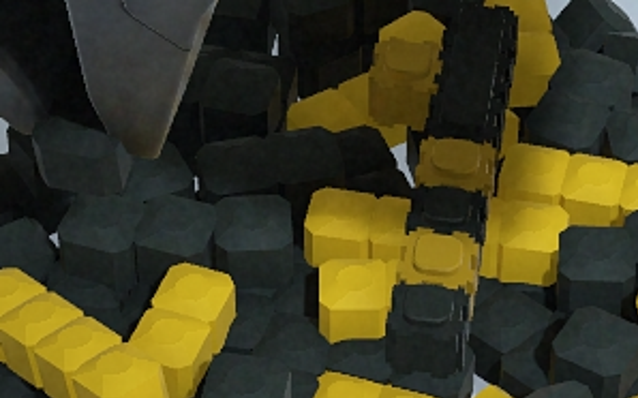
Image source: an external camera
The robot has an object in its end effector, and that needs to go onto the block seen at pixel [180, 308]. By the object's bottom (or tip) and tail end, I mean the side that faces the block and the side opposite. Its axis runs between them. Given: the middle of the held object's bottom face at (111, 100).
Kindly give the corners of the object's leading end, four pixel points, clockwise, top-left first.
(102, 4), (183, 18), (119, 200), (35, 185)
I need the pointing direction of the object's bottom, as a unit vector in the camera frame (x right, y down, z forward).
[-0.05, 0.51, 0.86]
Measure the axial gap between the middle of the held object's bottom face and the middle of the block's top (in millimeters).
29
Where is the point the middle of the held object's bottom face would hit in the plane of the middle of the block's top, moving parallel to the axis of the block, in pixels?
(127, 296)
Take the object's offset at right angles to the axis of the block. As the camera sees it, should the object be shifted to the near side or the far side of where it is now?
the near side
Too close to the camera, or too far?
Too far.
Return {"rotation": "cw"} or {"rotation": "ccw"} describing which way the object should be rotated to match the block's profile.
{"rotation": "cw"}
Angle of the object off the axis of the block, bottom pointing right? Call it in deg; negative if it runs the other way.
4
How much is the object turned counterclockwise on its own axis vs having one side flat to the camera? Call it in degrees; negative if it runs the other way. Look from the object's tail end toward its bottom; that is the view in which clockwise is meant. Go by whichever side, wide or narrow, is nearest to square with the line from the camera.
-25
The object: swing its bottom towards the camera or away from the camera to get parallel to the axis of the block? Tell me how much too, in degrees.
9 degrees towards
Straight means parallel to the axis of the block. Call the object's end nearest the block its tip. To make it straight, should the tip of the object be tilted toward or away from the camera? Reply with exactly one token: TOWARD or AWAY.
TOWARD
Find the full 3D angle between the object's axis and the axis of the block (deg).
10
